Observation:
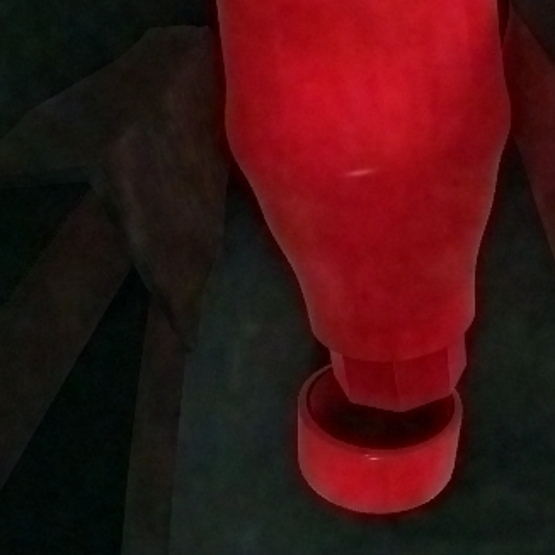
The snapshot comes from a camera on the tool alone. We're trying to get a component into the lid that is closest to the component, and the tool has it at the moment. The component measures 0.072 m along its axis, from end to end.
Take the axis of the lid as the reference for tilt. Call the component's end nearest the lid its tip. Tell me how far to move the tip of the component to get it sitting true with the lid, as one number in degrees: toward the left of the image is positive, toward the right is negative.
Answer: 9°
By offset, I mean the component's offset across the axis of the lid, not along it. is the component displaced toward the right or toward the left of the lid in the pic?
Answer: toward the right
